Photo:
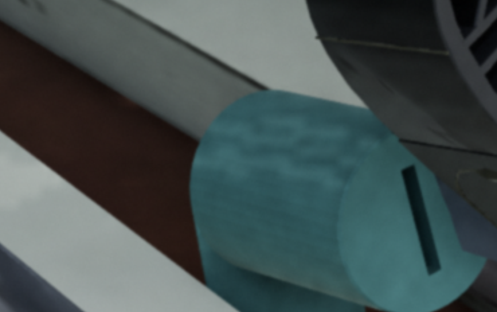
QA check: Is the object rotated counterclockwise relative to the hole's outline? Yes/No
Yes

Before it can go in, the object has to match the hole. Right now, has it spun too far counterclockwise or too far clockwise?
counterclockwise

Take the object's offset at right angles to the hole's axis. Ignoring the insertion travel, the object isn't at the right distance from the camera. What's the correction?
Move it farther from the camera.

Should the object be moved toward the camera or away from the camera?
away from the camera

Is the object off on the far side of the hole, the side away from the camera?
No

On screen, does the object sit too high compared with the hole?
Yes
